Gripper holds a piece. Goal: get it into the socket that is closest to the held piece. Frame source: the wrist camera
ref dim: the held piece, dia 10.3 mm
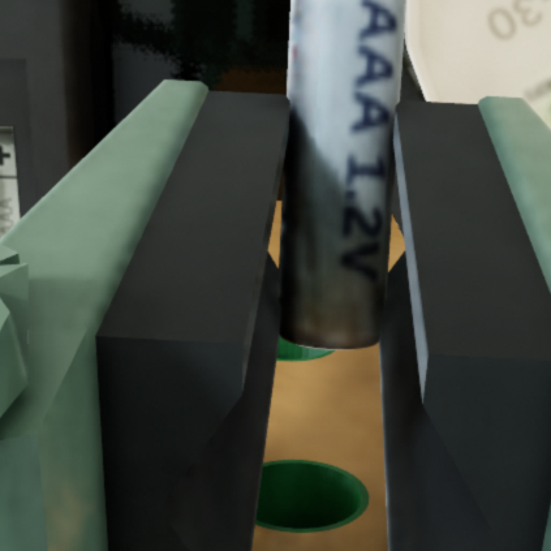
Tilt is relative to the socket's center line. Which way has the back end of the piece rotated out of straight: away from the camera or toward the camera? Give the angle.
Away from the camera, 11°
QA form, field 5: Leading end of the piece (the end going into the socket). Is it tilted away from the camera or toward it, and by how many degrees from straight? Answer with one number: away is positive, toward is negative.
-11°
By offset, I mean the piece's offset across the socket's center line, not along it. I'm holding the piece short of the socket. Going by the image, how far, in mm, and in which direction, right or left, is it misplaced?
2.4 mm, right
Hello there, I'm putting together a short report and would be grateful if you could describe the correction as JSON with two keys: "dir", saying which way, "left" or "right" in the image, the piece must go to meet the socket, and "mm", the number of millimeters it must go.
{"dir": "left", "mm": 2.4}
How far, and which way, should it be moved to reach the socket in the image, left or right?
2.4 mm left
